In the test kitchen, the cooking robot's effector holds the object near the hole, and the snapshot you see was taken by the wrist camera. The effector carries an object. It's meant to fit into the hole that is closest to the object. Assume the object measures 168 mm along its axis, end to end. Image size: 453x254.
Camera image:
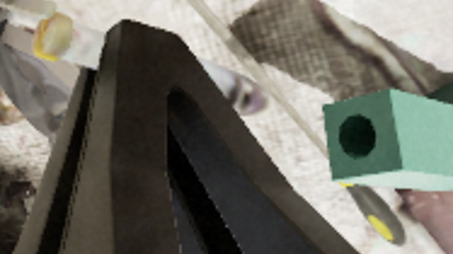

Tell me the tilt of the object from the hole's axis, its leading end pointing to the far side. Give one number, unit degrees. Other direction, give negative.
-5.6

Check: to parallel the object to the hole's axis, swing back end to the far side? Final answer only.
no

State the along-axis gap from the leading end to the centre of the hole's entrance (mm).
34.8 mm

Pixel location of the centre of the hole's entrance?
[357, 136]

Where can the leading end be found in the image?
[267, 104]

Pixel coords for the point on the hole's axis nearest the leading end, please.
[265, 120]

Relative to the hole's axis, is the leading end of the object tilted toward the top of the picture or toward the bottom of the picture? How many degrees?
down, 4.2°

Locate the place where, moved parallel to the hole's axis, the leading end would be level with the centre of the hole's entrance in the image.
[358, 122]

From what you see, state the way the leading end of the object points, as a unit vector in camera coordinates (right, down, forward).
[0.76, 0.34, 0.56]

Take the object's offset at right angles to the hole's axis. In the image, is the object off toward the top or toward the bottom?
Top

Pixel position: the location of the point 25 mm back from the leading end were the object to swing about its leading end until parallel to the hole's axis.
[183, 87]

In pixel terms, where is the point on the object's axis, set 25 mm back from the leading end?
[177, 77]
